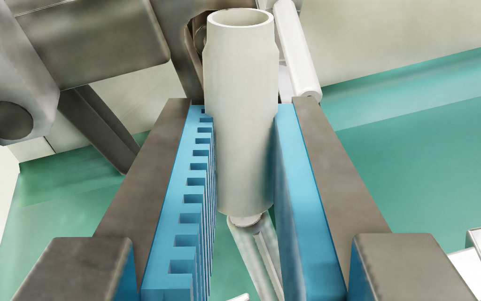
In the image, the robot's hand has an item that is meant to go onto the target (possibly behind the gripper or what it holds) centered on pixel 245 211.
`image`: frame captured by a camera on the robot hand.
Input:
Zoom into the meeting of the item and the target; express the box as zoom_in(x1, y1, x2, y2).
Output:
zoom_in(70, 0, 340, 270)
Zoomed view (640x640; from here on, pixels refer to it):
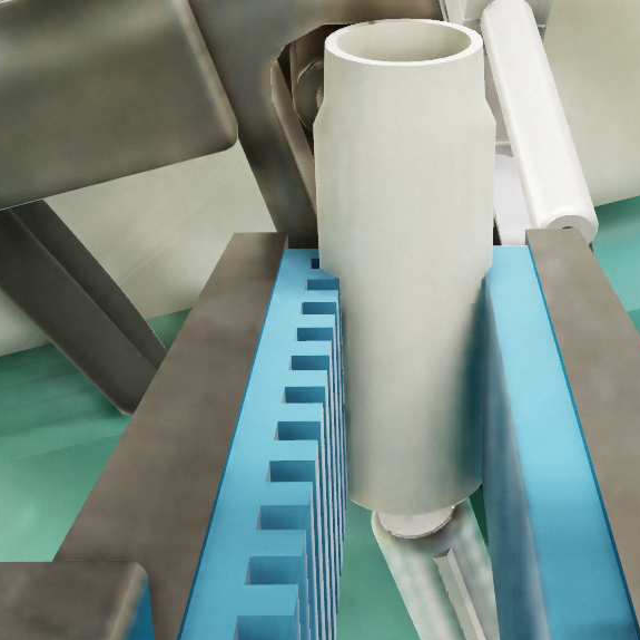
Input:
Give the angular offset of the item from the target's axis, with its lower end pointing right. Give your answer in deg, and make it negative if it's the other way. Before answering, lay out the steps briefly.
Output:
Lower end at (408, 471)
30 mm back along its center line: (403, 49)
If it were straight, that would be at (275, 130)
The difference has a component of 154.0 px right
At about 17.79 px/mm, that's 154.0 / 17.79 = 8.7 mm
Its top leans asin(8.7 / 30) = 17° that way, so its lower end points left
So: -17
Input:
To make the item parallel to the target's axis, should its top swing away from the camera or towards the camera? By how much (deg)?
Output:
Towards, 12 degrees
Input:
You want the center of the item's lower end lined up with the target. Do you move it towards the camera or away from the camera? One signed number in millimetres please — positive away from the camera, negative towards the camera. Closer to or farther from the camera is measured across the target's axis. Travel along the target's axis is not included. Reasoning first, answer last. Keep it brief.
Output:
Lower end at (408, 471), target at (416, 502)
Gap along the axis ≈ 3.9 mm
Pushed straight on, it lands at (420, 504)
Its miss has a component of 3.4 px towards the camera
Scale that way ≈ 10.8 px/mm
Offset = 3.4 / 10.8 = 0.3 mm
So: +0.3
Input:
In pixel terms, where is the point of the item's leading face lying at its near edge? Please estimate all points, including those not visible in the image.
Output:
(431, 517)
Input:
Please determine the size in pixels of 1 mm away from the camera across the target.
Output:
10.8
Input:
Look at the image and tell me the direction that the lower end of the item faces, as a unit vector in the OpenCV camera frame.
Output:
[0.01, 0.86, 0.51]
